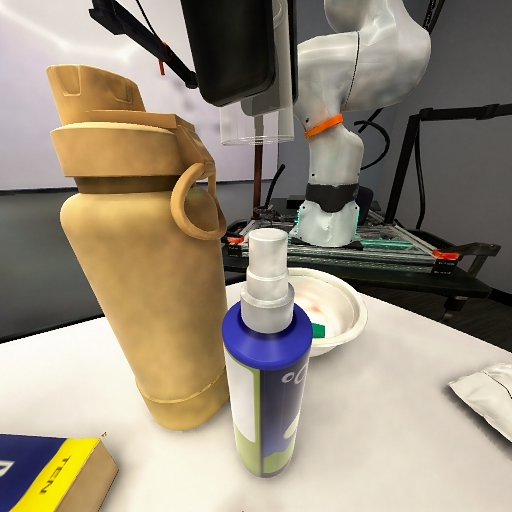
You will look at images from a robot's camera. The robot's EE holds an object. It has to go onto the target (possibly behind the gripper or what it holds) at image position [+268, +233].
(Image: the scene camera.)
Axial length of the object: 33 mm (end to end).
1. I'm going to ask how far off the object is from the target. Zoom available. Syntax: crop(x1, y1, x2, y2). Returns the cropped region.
crop(170, 100, 360, 290)
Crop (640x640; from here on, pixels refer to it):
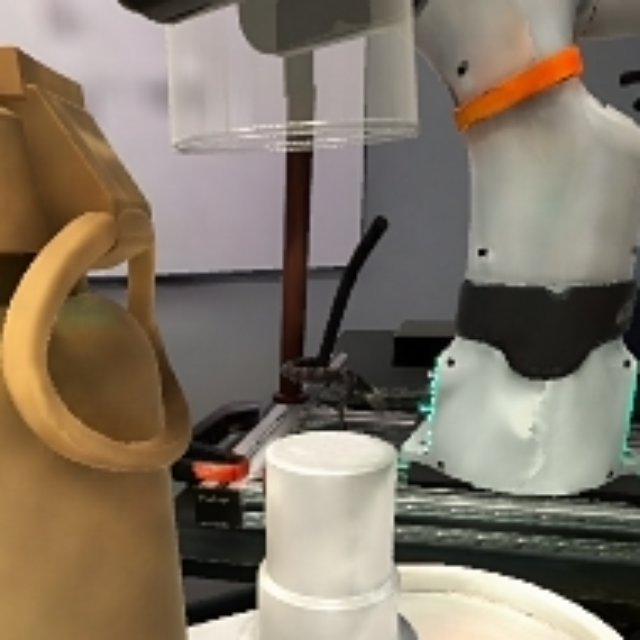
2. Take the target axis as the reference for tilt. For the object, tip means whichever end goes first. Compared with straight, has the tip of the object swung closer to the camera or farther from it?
farther
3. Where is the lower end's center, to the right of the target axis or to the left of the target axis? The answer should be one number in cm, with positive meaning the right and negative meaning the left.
-0.44
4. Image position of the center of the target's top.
(330, 448)
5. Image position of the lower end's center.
(294, 144)
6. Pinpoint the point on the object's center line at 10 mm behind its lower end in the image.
(289, 31)
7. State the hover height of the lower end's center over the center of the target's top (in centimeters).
3.48
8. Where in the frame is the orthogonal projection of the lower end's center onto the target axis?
(334, 140)
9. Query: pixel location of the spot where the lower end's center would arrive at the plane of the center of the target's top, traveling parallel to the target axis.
(298, 443)
